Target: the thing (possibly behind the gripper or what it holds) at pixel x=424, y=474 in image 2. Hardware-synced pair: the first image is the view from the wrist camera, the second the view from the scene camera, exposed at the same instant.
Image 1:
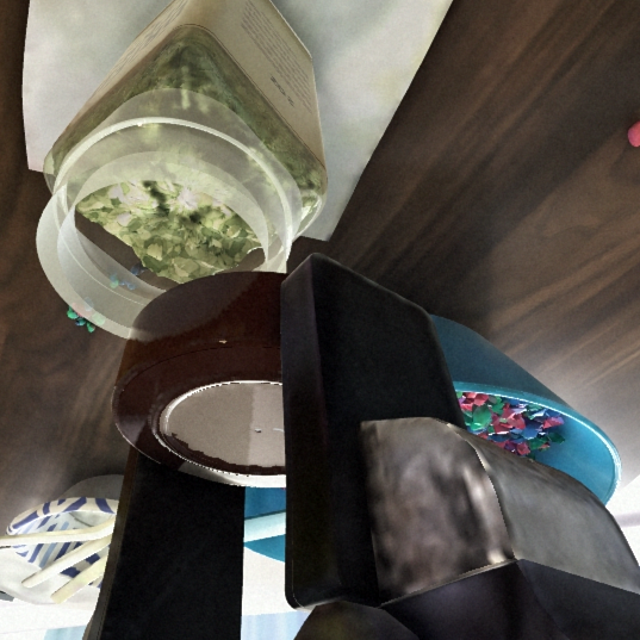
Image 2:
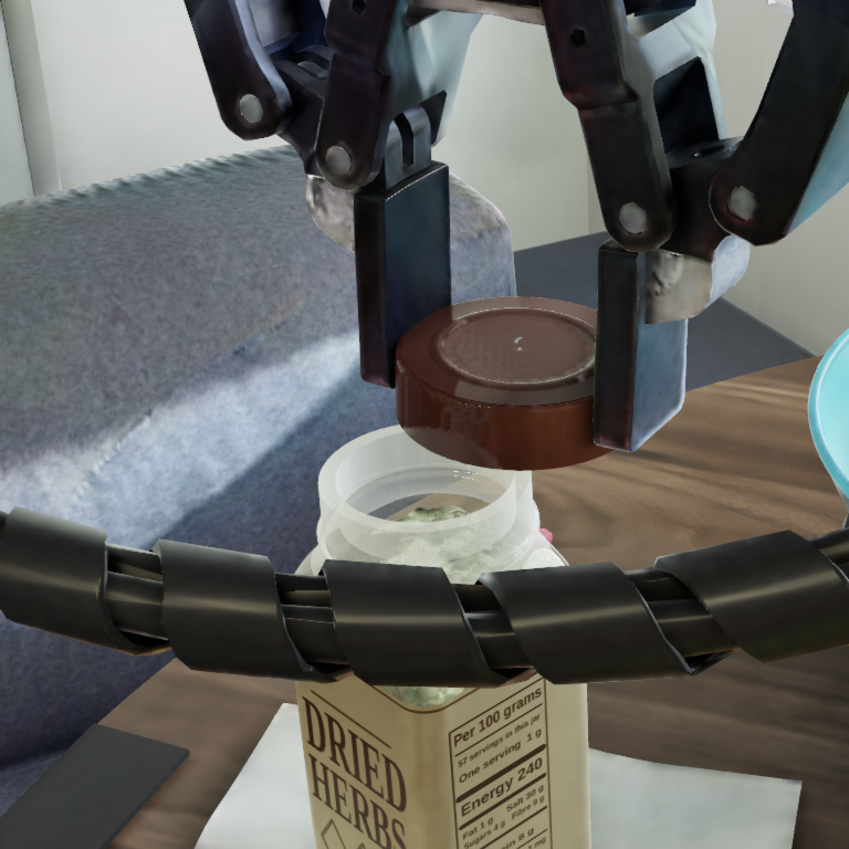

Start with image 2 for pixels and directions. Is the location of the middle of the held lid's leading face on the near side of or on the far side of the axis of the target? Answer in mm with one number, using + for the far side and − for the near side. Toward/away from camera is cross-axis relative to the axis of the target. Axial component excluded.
15.4
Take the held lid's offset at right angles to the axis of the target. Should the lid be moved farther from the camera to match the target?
No
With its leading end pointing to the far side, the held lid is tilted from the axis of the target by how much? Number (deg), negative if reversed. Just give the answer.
0
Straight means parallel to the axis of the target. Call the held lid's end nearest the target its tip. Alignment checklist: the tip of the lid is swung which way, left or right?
left
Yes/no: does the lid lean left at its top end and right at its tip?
no
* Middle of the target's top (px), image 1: (163, 269)
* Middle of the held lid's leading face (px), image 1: (261, 362)
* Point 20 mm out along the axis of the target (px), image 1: (132, 377)
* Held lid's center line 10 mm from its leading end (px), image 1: (258, 416)
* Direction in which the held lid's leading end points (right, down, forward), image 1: [0.04, -0.69, 0.73]
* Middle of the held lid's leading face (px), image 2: (518, 409)
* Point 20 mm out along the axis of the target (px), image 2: (417, 373)
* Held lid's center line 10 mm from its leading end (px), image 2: (519, 360)
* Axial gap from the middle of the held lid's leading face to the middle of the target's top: 3.5 mm
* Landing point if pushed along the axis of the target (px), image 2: (518, 425)
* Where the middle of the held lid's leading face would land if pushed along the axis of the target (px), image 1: (261, 346)
